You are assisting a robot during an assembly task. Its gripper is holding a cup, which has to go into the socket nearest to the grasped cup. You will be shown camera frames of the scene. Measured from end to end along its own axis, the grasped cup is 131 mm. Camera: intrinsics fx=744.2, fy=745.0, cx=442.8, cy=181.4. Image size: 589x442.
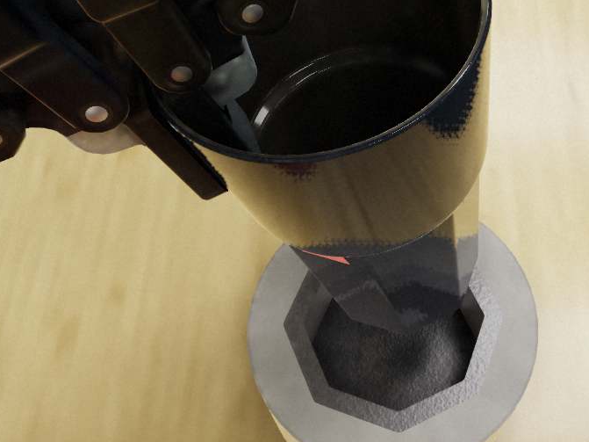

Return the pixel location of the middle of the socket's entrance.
(394, 319)
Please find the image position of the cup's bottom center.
(403, 264)
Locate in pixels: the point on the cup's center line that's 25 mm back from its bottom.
(392, 233)
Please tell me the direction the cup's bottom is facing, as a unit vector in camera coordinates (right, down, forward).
[0.11, 0.51, 0.85]
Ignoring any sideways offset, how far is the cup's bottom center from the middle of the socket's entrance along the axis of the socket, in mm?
5 mm
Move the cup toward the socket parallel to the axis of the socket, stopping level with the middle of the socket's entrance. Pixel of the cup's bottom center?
(403, 270)
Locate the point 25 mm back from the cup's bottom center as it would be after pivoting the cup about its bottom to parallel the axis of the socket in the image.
(405, 233)
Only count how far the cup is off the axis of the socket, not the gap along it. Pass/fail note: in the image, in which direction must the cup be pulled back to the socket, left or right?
Left
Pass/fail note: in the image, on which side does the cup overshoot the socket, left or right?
Right
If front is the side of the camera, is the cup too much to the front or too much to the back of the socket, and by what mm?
Too much to the back, 19 mm.
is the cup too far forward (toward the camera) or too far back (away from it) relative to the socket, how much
too far back, 19 mm
